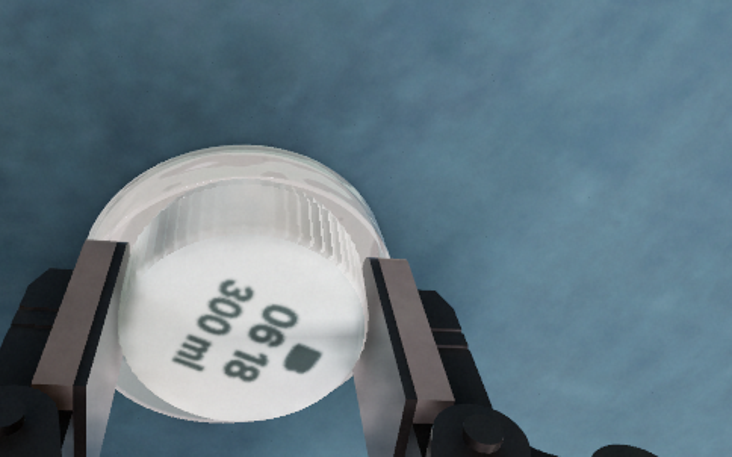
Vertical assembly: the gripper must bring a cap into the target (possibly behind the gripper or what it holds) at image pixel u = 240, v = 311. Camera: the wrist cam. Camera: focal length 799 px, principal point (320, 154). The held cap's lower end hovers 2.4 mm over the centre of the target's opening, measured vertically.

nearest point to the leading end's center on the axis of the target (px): (241, 320)
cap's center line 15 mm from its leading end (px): (244, 327)
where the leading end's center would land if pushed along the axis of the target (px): (244, 262)
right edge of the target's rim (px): (391, 290)
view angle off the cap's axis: 37°
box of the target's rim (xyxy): [80, 180, 389, 419]
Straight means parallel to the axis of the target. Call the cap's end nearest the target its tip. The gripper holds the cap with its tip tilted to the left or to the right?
The tip is tilted to the right.
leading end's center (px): (245, 270)
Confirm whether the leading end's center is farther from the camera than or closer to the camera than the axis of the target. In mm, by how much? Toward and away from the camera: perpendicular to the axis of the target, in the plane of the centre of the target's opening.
closer, 11.4 mm
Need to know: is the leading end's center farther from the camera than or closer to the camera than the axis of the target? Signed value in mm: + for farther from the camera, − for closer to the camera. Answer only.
-11.4
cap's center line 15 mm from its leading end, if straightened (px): (252, 328)
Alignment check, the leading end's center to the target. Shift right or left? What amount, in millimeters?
left, 1.8 mm
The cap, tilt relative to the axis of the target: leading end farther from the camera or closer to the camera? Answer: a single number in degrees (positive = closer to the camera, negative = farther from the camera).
-2
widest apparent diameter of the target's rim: 311 px
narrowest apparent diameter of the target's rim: 236 px
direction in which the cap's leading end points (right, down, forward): [-0.07, -0.49, 0.87]
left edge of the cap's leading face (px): (135, 279)
